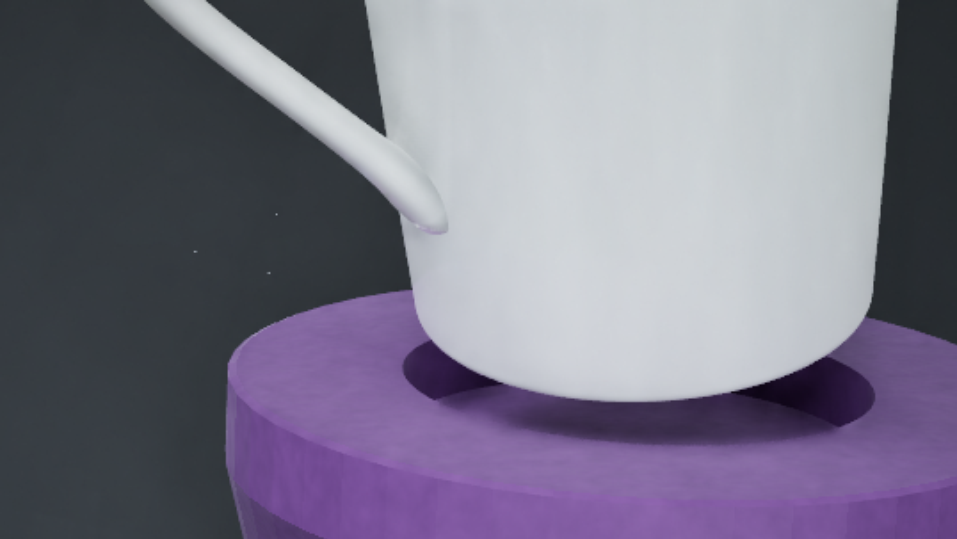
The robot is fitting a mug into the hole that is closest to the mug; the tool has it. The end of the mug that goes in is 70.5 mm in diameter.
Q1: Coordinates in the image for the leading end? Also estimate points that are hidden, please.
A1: [643, 295]
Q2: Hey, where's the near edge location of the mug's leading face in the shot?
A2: [641, 405]
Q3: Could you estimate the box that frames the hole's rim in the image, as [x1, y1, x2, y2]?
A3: [403, 318, 874, 445]
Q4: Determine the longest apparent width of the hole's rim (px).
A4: 472
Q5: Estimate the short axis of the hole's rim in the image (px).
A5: 123
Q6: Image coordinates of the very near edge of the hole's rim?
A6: [634, 443]
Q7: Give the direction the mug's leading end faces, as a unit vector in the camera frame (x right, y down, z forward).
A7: [0.05, 0.89, 0.46]
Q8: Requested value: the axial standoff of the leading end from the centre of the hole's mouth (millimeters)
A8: 12
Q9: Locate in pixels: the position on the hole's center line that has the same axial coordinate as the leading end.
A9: [643, 300]
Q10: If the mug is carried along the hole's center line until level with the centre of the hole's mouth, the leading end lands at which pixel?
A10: [638, 371]
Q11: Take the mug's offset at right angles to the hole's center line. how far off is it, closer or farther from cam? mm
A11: farther, 3 mm
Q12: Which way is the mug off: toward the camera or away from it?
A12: Away from the camera, 3 mm.
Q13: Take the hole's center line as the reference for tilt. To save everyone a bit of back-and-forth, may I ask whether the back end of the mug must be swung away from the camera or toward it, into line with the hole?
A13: Away
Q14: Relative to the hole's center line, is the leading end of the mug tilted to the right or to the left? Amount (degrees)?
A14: 5.1° right
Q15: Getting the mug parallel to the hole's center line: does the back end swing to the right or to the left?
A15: Right
